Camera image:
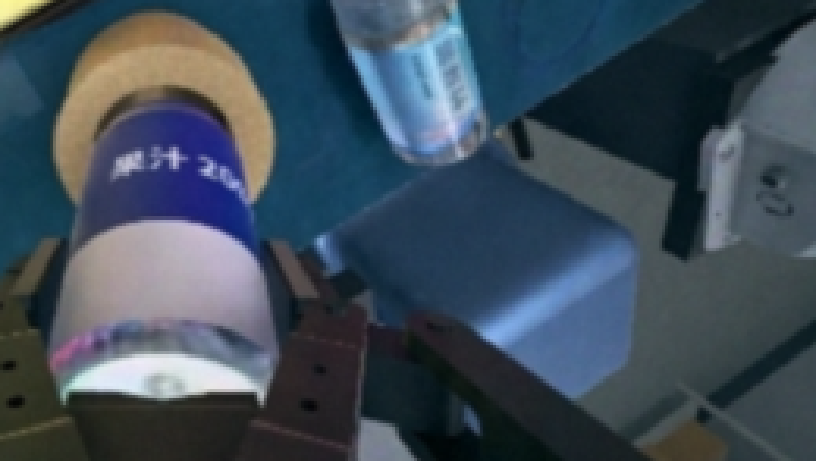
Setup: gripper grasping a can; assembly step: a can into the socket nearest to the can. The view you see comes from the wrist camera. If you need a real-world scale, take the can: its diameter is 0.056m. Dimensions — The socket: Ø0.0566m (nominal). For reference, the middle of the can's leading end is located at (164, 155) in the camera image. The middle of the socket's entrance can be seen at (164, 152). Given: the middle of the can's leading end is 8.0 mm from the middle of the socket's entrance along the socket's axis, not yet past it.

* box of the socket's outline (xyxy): [93, 85, 235, 213]
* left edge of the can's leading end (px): (100, 156)
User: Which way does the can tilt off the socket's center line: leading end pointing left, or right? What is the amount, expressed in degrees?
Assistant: right, 1°
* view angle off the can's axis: 36°
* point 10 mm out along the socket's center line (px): (164, 164)
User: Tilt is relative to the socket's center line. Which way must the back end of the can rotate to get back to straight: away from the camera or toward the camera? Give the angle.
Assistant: Toward the camera, 10°
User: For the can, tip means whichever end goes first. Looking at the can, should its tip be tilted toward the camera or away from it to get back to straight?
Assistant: away
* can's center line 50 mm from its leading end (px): (164, 252)
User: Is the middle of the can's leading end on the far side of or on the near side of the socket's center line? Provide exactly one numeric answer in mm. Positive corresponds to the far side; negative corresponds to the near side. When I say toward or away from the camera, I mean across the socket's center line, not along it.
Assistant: -2.6
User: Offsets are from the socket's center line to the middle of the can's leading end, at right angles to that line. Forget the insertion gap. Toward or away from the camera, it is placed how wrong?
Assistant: Too much toward the camera
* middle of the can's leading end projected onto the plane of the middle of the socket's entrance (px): (164, 146)
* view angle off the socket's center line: 26°
